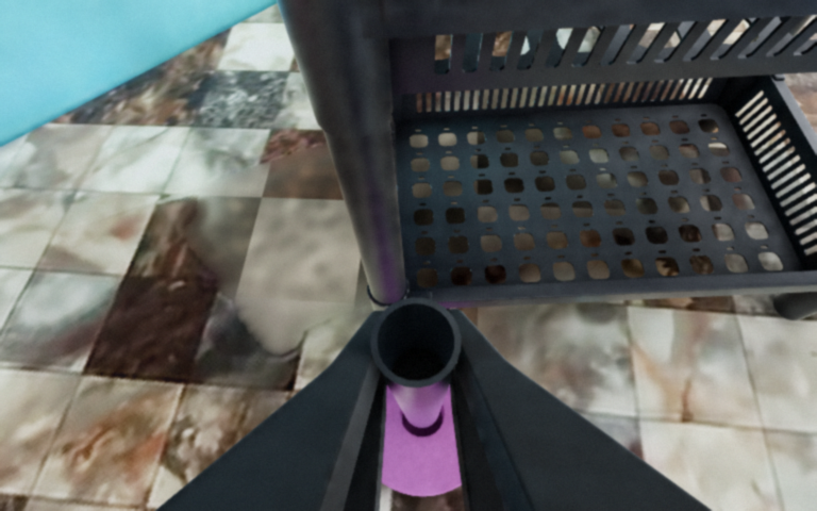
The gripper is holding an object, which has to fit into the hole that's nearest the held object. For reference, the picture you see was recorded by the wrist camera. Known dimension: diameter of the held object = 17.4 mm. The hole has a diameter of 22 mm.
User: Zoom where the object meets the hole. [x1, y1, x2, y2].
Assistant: [380, 340, 490, 450]
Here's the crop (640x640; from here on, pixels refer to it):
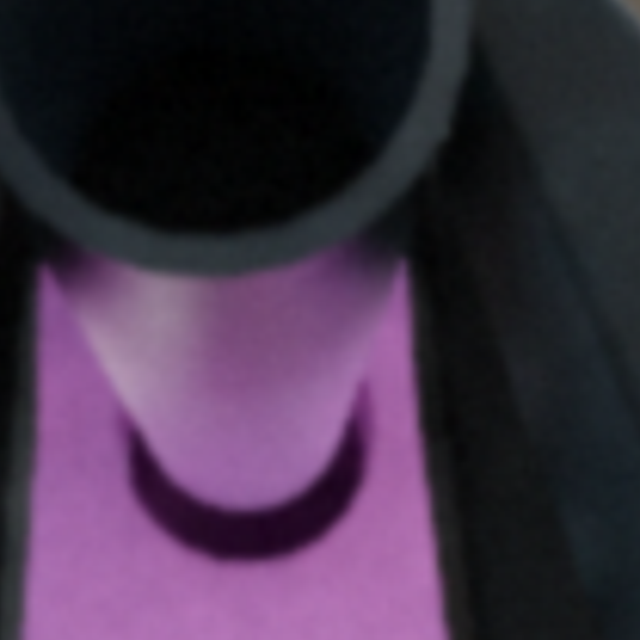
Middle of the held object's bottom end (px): [242, 399]
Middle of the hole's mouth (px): [244, 423]
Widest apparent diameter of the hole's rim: 273 px
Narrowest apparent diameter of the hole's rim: 257 px
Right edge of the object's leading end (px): [346, 398]
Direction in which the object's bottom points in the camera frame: [0.04, 0.41, 0.91]
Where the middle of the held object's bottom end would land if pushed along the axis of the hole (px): [243, 404]
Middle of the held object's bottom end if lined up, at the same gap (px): [244, 418]
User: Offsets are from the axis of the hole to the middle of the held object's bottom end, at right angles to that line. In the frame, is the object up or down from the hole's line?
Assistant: It's up from the line in the frame.
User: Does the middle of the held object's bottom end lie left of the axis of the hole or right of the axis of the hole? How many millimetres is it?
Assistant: Left, 0.1 mm
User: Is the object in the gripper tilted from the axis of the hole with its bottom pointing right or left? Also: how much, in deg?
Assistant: Right, 0.2°
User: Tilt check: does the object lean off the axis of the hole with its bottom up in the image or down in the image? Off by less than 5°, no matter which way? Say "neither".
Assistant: neither
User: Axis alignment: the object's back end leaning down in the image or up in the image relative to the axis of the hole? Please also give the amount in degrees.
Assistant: Down, 2.3°
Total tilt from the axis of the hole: 2.3°
